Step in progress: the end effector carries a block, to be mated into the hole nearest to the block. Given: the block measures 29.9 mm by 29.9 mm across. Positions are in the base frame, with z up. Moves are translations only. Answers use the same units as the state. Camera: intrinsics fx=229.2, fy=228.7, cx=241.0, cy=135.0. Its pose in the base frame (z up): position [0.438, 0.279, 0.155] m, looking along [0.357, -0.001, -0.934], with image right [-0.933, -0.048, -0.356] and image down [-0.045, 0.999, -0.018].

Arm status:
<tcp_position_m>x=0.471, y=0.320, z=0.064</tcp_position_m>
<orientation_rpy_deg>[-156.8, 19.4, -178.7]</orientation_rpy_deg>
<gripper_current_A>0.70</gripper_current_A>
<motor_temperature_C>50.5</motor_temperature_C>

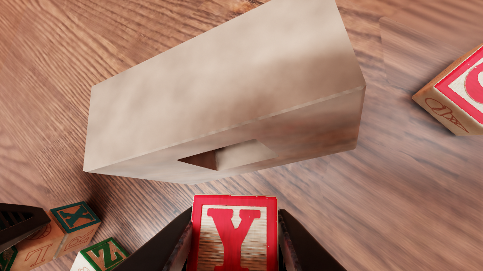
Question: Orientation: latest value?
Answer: [-156.8, 19.4, -178.7]
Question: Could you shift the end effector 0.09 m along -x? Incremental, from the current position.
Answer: x=-0.090, y=0.000, z=0.000
